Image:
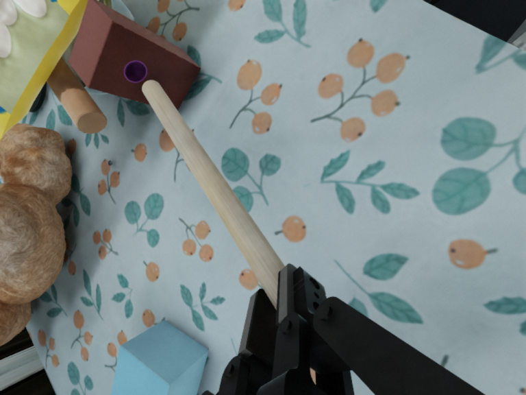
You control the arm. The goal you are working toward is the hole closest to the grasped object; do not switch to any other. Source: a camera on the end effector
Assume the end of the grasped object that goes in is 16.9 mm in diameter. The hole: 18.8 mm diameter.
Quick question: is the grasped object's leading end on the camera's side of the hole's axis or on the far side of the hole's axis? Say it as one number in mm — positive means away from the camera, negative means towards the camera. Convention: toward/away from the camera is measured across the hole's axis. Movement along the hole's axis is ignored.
6.6
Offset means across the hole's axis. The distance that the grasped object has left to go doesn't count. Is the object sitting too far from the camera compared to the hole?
Yes
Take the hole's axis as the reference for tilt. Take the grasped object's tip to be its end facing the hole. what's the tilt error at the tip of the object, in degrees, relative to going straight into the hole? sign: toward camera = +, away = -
-9°
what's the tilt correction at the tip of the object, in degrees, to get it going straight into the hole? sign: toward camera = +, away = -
+9°
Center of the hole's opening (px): (135, 71)
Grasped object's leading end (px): (151, 88)
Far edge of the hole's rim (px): (142, 79)
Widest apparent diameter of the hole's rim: 21 px
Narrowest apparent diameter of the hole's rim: 20 px
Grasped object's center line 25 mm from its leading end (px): (161, 103)
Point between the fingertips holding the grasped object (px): (283, 298)
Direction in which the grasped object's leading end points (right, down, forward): [-0.54, -0.72, 0.44]
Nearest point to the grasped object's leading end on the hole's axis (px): (146, 84)
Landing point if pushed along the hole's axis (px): (141, 76)
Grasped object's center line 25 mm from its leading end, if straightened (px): (165, 105)
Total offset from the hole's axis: 6.7 mm
